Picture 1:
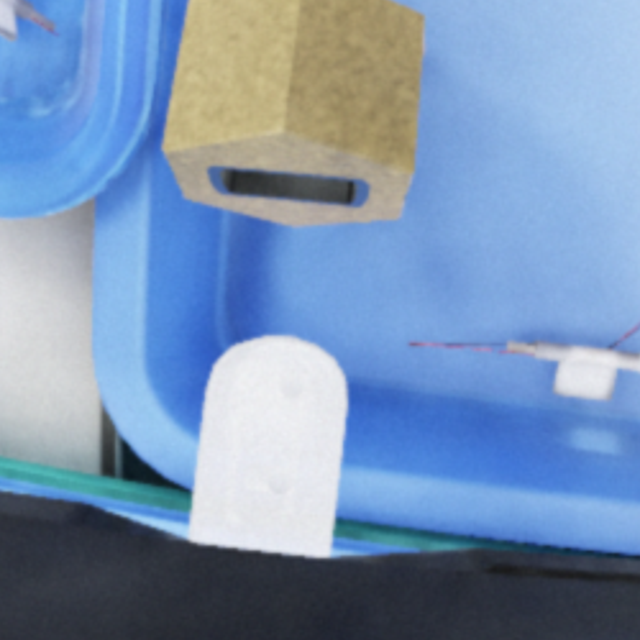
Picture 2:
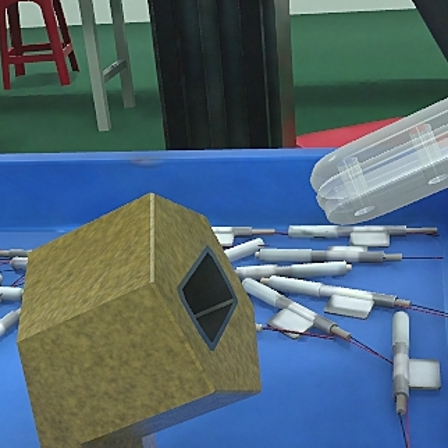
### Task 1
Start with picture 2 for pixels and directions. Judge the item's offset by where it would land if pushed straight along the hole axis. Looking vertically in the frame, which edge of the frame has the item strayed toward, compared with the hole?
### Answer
The top edge
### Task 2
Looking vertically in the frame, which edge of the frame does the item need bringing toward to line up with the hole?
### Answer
The bottom edge
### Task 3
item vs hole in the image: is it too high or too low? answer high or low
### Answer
high
